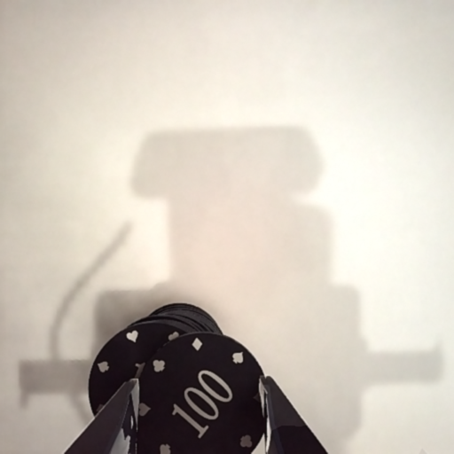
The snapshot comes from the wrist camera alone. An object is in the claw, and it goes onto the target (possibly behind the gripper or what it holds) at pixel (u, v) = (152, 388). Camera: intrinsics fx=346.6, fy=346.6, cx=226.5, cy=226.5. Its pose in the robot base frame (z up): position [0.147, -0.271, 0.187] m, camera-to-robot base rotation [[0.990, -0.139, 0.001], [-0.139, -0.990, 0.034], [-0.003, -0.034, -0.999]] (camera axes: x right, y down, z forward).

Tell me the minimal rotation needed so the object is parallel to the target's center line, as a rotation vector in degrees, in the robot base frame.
[4, -1, 0]
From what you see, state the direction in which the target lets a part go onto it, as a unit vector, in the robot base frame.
[0.00, 0.00, -1.00]
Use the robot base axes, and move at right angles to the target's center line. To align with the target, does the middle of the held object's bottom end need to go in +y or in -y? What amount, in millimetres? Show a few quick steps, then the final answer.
Move right ≈ -14.9 mm, along [0.90, -0.44, 0.00]
Move away from the camera ≈ 2.5 mm, along [-0.44, -0.90, 0.00]
y: -14.9 × -0.44 + 2.5 × -0.9 = 4.3 mm
So: +y, 4.3 mm
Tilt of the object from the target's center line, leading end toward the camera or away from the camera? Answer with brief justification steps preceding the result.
If it were straight, the object would be seen about 25° from end-on
It's seen about 20° from end-on
Its rear end leans 25 - 20 = 5° toward the camera, so its leading end points away from the camera
So: away
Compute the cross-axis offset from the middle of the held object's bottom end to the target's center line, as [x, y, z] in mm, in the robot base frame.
[-14.5, 4.3, 0.0]
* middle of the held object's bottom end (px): (202, 399)
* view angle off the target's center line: 25°
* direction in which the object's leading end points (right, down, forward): [-0.01, 0.11, 0.99]
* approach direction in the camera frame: [0.00, 0.03, 1.00]
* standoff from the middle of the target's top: 2.0 mm
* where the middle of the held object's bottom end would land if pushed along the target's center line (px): (203, 396)
